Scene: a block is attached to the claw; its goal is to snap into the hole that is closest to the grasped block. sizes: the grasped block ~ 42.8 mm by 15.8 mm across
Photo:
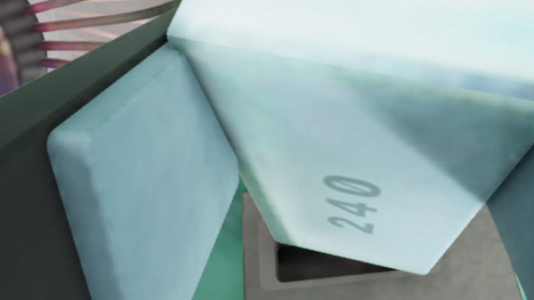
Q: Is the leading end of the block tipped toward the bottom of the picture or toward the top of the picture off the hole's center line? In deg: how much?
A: 0°
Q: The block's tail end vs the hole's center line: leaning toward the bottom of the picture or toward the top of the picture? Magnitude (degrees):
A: 0°
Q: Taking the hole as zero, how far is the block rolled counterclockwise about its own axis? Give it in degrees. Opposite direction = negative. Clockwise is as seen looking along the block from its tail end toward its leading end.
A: -19
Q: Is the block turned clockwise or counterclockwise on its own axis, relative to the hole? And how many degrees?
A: 19° clockwise
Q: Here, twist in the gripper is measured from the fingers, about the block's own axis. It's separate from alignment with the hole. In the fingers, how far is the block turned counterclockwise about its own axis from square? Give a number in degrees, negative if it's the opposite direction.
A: -11
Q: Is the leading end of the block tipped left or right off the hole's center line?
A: Right
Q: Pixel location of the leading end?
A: (354, 231)
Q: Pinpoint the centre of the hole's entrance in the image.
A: (349, 244)
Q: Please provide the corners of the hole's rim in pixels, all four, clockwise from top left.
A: (273, 222), (415, 209), (426, 267), (276, 283)
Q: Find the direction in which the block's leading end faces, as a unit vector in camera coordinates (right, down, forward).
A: [0.02, 0.48, 0.88]
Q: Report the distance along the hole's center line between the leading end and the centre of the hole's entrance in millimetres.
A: Hard to tell from nearly end-on: about 7 to 23 mm. A side view would help.
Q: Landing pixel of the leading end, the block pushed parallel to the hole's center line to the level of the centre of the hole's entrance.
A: (349, 243)
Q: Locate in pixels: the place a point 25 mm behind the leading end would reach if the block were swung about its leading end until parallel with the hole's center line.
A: (366, 202)
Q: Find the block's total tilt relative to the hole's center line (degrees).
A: 5
